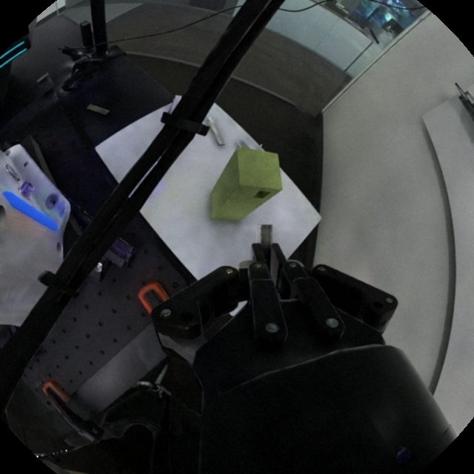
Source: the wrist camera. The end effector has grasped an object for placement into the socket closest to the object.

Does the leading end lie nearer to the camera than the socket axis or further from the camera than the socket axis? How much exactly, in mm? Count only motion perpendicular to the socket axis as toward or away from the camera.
Can't tell exactly from this view: probably between 3.0 mm nearer and 8.0 mm further. A closer look or another angle would help.
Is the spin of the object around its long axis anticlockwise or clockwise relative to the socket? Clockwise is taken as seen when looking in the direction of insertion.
Anticlockwise
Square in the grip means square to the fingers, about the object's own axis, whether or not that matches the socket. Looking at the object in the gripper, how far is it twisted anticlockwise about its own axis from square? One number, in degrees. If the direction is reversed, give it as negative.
-8.2
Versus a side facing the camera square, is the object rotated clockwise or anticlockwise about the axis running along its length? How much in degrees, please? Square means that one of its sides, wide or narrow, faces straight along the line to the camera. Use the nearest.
17.5 degrees clockwise
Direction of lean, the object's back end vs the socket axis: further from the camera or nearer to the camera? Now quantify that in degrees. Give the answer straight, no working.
10.4 degrees further
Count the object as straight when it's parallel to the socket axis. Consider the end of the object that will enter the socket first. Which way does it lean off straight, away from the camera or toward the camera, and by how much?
Toward the camera, 10.4°
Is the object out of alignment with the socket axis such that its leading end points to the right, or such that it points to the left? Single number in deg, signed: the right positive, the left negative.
4.7
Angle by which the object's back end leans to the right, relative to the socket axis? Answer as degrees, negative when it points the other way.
-4.7
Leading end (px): (264, 224)
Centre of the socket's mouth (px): (261, 194)
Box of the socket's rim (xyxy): [252, 190, 271, 198]
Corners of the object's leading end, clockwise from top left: (256, 224), (261, 224), (272, 224), (266, 224)
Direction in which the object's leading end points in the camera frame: [0.01, -1.00, -0.02]
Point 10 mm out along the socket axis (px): (262, 205)
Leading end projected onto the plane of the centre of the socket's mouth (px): (261, 194)
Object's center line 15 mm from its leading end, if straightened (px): (265, 242)
